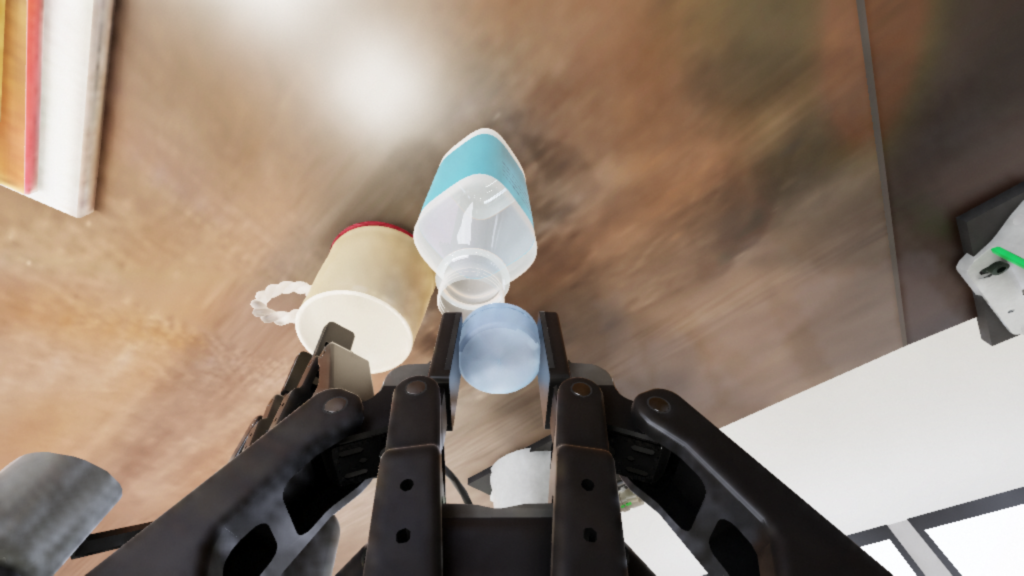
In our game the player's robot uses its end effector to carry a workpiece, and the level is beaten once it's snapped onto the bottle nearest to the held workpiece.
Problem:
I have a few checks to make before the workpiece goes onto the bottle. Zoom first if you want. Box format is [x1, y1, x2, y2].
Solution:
[370, 170, 610, 410]
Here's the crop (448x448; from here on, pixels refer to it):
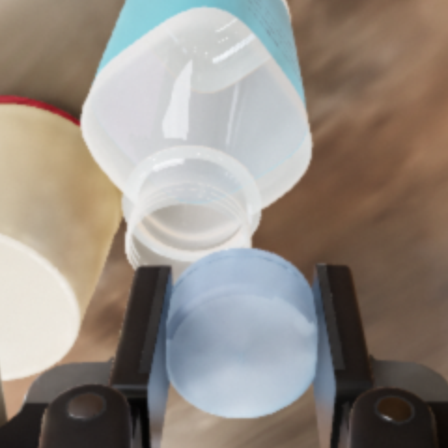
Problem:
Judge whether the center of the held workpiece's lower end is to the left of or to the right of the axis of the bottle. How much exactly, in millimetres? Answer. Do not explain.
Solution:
11.8 mm right
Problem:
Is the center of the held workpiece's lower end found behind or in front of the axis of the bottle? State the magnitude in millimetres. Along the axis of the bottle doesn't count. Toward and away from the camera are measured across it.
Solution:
7.0 mm behind
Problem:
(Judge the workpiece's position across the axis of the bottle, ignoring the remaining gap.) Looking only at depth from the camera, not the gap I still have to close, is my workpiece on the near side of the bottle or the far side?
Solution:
It's on the far side.
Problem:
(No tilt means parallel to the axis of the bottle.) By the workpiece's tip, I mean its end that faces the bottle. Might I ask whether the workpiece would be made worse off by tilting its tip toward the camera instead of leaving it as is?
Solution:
No
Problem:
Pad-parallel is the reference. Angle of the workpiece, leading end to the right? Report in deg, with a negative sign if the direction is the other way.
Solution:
-1
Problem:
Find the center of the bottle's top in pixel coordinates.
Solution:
[188, 250]
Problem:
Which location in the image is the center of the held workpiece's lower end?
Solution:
[241, 313]
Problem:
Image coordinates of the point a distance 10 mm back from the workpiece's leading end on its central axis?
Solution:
[241, 340]
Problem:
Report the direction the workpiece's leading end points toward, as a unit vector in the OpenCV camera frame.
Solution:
[-0.04, -0.40, 0.92]
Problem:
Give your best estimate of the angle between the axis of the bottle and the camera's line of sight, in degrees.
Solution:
39
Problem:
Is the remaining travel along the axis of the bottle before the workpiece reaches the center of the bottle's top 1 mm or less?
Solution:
No
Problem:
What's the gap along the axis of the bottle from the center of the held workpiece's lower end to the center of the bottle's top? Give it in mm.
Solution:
11.3 mm
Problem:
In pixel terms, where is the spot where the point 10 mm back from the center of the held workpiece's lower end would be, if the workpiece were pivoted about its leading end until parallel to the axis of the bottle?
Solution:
[241, 348]
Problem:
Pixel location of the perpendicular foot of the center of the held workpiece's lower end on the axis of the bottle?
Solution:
[184, 285]
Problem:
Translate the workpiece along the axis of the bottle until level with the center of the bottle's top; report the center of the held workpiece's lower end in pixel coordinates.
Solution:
[241, 277]
